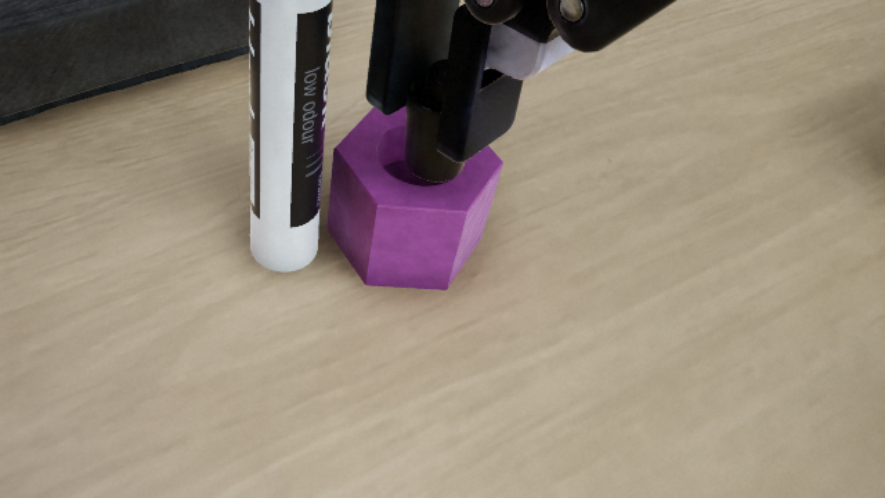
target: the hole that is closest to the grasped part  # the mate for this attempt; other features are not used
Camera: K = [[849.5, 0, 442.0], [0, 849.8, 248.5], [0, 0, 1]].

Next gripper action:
Move the grasped part 3.7 mm to the left and 6.9 mm away from the viewer. Then slide it straight in.

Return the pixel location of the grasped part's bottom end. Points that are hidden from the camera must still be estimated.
(433, 160)

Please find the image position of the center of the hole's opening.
(420, 154)

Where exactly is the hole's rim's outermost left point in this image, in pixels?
(376, 145)

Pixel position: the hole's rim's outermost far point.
(426, 125)

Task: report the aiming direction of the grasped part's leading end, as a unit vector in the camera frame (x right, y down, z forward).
[-0.15, 0.64, 0.76]

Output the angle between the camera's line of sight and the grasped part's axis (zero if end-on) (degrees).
47

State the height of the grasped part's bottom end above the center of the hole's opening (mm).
5.2

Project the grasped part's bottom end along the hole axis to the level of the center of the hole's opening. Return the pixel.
(430, 175)
